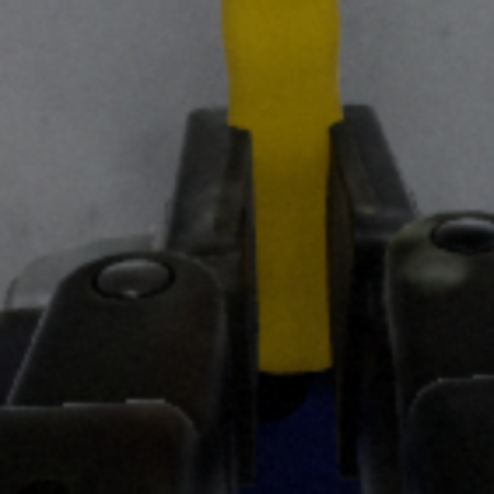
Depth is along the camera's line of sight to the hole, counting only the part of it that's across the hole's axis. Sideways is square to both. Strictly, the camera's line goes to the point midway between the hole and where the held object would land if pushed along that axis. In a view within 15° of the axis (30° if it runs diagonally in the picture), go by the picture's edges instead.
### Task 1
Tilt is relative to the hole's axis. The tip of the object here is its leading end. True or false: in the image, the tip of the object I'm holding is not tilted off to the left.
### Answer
False
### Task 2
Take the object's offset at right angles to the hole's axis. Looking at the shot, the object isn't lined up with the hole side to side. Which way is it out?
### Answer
Right
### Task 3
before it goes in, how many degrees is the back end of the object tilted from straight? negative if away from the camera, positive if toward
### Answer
-8°
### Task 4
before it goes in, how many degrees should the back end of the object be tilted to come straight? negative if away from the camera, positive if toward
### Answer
+8°
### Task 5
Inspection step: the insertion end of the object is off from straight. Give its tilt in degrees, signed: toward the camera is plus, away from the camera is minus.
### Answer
8°
